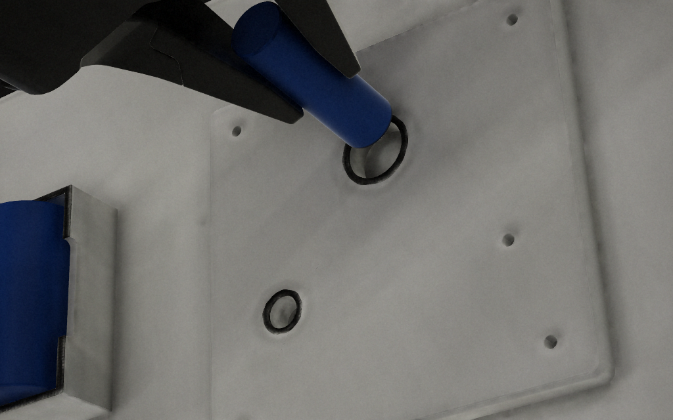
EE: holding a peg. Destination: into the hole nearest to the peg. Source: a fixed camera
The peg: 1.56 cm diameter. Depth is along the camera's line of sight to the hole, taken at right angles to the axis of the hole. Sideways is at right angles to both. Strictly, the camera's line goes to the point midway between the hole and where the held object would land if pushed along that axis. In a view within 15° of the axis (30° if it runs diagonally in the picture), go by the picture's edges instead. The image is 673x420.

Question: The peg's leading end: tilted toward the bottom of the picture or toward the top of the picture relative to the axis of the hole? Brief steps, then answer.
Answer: Leading end at x=368, y=123
30 mm back along its center line: x=301, y=67
If it were straight, that would be at x=302, y=74
The difference has a component of 5.7 px toward the top of the picture
At about 4.01 px/mm, that's 5.7 / 4.01 = 1.4 mm
Its rear end leans asin(1.4 / 30) = 3° that way, so its leading end points toward the bottom of the picture
=> Down
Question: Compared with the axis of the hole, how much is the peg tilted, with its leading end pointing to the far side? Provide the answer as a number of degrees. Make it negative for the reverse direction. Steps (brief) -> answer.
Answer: If it were straight, the peg would be seen about 43° from end-on
It's seen about 47° from end-on
Its rear end leans 47 - 43 = 4° to the far side, so its leading end points to the near side
=> -4
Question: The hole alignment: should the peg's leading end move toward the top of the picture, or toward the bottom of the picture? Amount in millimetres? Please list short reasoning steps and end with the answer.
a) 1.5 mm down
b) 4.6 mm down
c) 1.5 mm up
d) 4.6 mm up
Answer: Leading end at x=368, y=123, hole at x=374, y=148
Gap along the axis ≈ 4.9 mm
Pushed straight in, it lands at x=378, y=130
Its miss has a component of 17.2 px toward the top of the picture
Scale that way ≈ 3.76 px/mm
Offset = 17.2 / 3.76 = 4.6 mm
=> b
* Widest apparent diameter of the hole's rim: 64 px
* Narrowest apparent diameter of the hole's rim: 47 px
